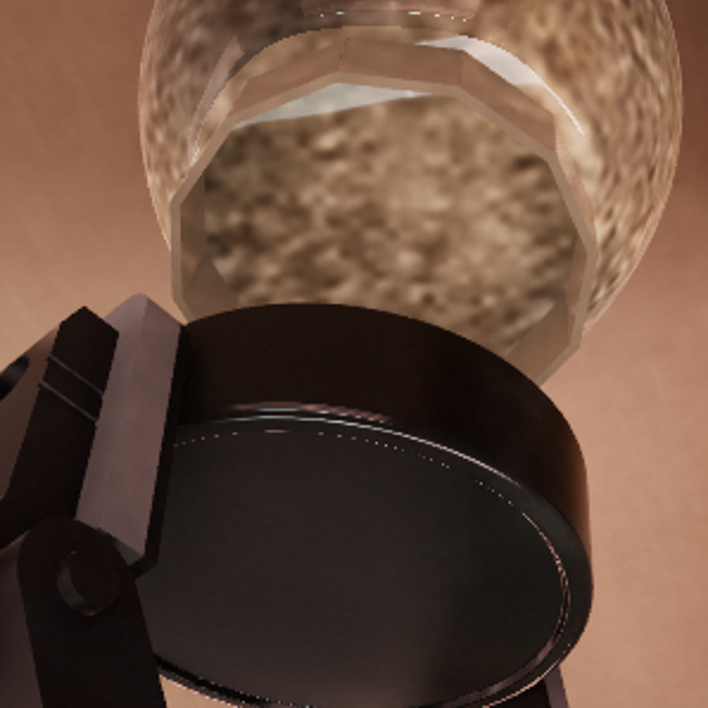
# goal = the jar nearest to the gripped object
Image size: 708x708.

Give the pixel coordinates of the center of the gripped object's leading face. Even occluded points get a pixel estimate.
(337, 483)
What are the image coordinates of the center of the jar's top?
(379, 277)
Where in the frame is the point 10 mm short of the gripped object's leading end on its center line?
(326, 548)
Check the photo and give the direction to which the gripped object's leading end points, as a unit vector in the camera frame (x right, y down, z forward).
[0.08, -0.63, 0.77]
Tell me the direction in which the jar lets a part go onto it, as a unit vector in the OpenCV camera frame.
[0.08, -0.50, 0.86]
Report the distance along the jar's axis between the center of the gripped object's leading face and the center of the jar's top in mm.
17 mm
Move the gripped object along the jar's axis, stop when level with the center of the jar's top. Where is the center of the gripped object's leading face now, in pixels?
(354, 404)
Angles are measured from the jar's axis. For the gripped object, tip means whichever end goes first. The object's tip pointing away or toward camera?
toward
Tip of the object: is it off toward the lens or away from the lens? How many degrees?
Toward the lens, 9.2°
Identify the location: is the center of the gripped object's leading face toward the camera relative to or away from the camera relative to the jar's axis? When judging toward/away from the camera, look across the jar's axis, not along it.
Away
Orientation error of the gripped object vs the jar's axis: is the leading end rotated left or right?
Left
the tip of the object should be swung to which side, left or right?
right
